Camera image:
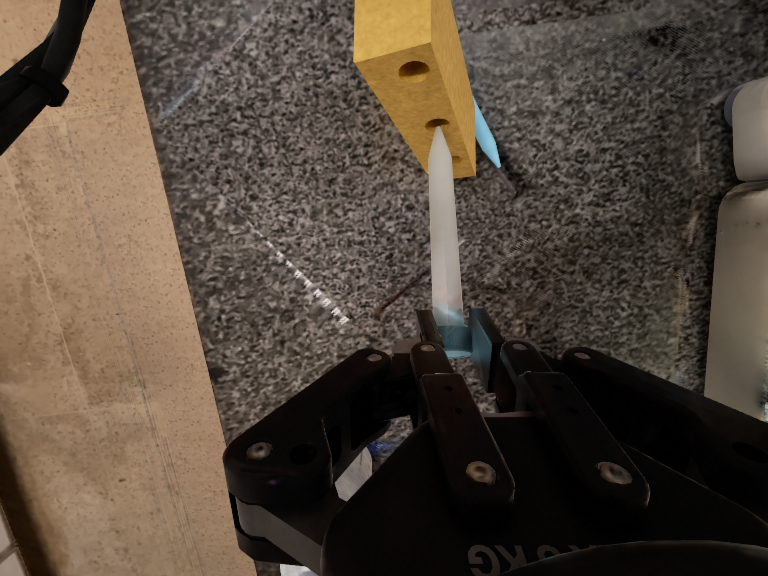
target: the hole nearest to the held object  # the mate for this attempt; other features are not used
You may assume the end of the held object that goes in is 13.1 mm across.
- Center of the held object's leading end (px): (438,128)

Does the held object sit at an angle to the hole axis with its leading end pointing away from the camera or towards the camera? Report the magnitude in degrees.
Away, 15.2 degrees

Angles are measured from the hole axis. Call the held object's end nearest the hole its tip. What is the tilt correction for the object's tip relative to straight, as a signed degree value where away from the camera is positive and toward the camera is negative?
-15.2°
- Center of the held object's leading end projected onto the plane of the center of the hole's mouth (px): (438,125)
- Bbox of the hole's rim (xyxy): [424, 118, 450, 132]
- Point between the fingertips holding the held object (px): (448,328)

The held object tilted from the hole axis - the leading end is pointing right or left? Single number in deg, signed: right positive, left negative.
-2.3
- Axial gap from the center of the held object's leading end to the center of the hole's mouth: 1.6 mm
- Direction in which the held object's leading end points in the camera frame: [0.01, -0.94, 0.35]
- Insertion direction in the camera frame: [0.01, -1.00, 0.09]
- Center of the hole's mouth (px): (437,125)
